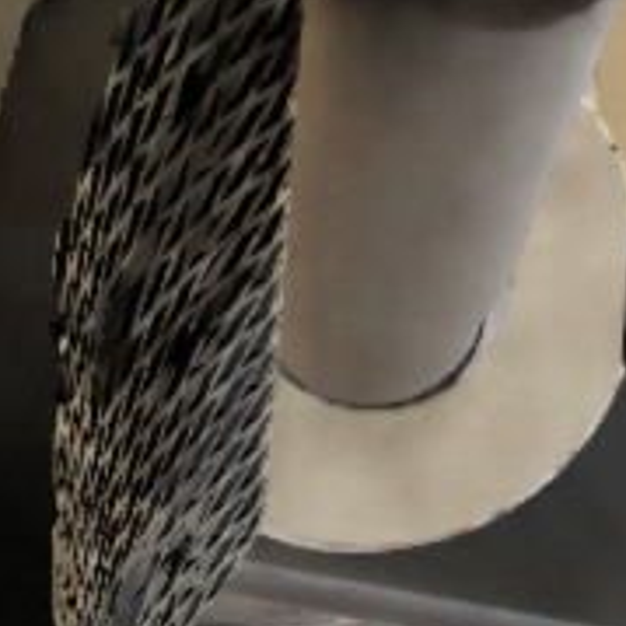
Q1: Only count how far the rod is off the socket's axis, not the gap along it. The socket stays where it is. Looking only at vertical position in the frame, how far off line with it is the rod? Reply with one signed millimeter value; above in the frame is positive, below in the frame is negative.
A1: -2.5 mm
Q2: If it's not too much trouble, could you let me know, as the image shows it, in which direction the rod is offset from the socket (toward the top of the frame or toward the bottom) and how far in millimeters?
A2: Toward the bottom of the frame, 2.5 mm
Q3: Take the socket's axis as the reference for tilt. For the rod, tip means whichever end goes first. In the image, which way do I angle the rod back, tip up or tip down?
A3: Tip up
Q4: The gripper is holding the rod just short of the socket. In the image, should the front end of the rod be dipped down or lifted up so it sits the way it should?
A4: up
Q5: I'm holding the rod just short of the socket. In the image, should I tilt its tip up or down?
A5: Up
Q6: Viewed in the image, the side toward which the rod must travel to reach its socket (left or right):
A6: Right
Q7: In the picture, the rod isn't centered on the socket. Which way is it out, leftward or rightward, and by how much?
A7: Leftward, 0.7 mm
